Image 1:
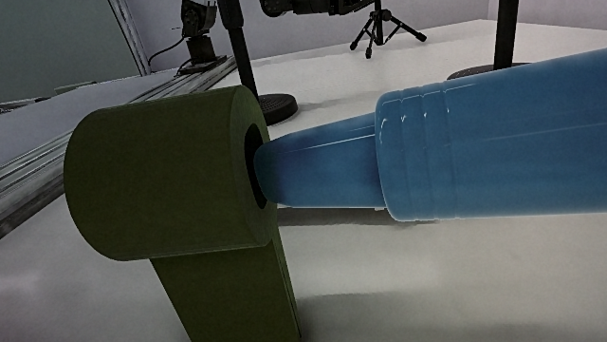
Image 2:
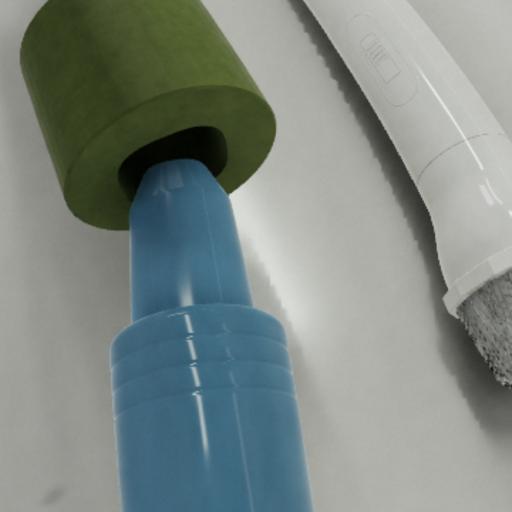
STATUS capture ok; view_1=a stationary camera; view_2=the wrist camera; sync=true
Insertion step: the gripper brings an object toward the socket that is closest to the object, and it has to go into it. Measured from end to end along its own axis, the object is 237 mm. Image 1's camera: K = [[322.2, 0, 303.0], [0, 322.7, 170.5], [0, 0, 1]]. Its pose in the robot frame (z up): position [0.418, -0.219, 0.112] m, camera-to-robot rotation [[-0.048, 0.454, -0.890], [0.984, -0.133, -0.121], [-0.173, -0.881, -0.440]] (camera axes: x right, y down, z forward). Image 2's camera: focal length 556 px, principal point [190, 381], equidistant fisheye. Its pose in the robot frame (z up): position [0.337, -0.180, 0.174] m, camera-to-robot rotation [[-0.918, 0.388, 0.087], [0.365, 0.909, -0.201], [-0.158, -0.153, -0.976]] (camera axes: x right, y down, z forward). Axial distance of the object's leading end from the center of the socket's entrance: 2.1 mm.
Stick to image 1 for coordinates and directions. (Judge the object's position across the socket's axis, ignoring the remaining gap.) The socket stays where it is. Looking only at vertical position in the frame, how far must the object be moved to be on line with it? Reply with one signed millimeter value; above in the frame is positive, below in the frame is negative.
+2 mm
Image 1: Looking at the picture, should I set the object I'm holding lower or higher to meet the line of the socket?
higher
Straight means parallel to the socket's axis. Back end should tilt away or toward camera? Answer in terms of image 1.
away
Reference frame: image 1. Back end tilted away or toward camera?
toward
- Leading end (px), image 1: [267, 172]
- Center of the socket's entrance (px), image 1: [258, 165]
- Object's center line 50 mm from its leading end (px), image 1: [450, 150]
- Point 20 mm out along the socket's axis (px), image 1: [325, 156]
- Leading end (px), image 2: [177, 182]
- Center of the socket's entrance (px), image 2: [174, 168]
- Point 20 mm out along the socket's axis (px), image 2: [211, 247]
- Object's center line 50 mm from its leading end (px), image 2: [205, 416]
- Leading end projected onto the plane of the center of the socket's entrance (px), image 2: [174, 175]
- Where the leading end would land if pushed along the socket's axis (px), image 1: [260, 173]
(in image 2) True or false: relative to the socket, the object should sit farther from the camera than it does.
False
